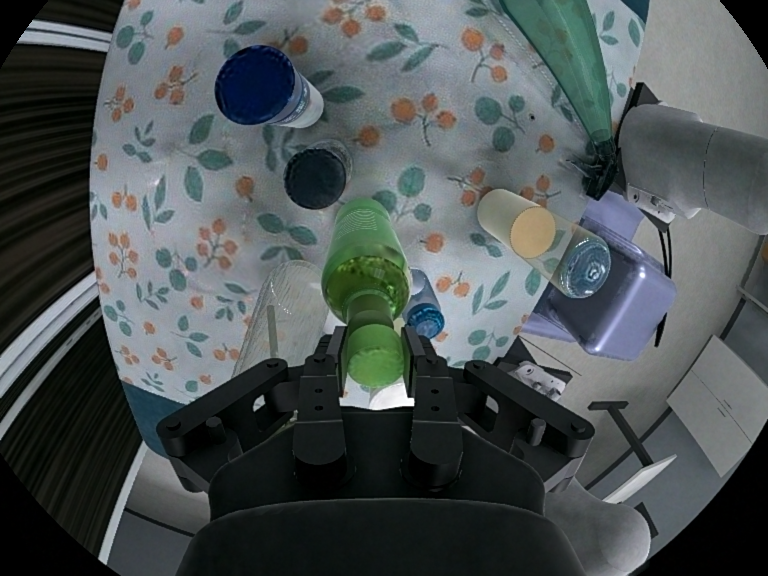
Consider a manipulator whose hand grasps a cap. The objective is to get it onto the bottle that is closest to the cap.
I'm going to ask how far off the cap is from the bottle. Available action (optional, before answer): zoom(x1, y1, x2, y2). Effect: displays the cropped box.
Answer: zoom(330, 290, 440, 400)
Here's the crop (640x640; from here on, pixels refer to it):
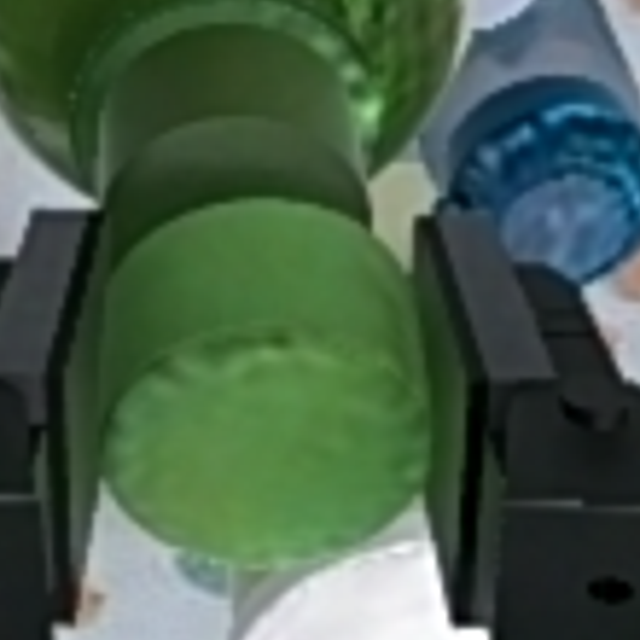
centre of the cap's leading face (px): (259, 325)
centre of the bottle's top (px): (234, 233)
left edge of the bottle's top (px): (95, 243)
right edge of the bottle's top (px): (374, 222)
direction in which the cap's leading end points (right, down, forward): [-0.06, -0.50, 0.87]
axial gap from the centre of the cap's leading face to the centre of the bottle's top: 8.0 mm
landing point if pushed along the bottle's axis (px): (254, 271)
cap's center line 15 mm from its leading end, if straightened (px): (269, 436)

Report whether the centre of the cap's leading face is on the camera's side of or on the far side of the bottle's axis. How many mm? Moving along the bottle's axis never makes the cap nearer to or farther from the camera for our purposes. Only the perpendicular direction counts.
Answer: far side, 4.7 mm

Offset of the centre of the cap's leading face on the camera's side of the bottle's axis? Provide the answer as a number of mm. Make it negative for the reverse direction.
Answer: -4.7

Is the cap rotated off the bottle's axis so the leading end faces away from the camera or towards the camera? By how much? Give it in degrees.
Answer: towards, 0.9°

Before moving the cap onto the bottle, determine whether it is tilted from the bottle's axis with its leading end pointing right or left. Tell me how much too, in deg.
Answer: right, 1.1°

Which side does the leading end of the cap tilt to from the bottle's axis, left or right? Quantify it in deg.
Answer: right, 1.1°
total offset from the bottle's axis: 5.0 mm
